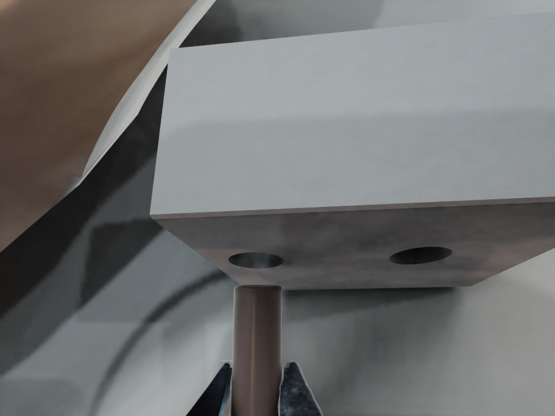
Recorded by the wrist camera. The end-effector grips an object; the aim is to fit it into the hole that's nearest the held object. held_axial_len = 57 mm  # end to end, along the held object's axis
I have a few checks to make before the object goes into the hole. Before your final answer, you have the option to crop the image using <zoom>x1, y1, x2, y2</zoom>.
<zoom>100, 136, 380, 416</zoom>
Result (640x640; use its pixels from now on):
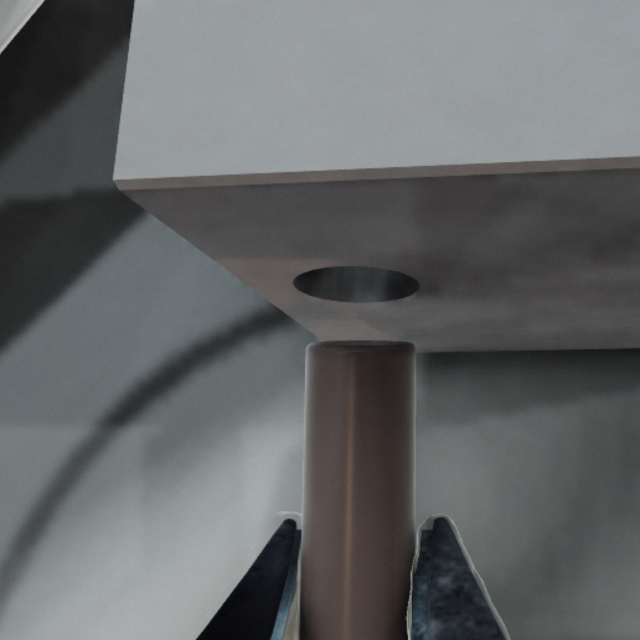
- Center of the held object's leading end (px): (361, 342)
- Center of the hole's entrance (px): (357, 286)
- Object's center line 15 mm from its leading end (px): (359, 484)
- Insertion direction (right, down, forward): [0.00, -0.94, 0.35]
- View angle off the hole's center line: 78°
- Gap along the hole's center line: 5.9 mm
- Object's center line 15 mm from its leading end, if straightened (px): (359, 487)
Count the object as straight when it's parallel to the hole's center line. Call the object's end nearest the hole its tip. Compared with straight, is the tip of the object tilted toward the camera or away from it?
The tip is tilted 11° toward the camera.
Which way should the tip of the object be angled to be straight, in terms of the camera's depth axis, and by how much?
Away from the camera, 11°
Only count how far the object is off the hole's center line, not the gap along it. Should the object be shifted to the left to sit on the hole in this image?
Yes
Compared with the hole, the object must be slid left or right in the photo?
Left
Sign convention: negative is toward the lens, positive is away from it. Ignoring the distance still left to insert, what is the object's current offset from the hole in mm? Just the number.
2.1
